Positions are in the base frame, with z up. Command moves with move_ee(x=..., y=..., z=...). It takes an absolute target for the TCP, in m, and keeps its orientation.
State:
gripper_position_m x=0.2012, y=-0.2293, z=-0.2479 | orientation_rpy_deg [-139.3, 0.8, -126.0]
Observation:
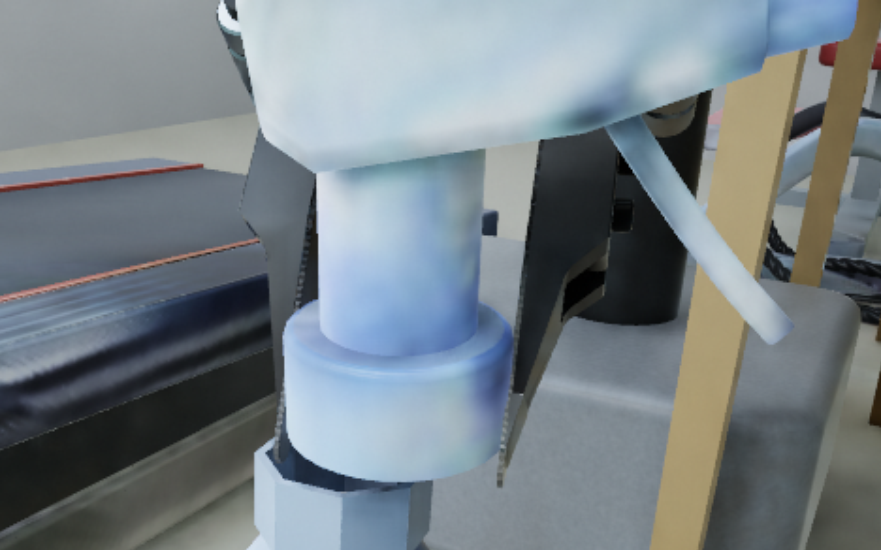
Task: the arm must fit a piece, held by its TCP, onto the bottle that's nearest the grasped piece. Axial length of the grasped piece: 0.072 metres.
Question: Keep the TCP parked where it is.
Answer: move_ee(x=0.2012, y=-0.2293, z=-0.2479)
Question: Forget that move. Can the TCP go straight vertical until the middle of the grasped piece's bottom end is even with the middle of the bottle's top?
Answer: move_ee(x=0.2012, y=-0.2293, z=-0.2546)
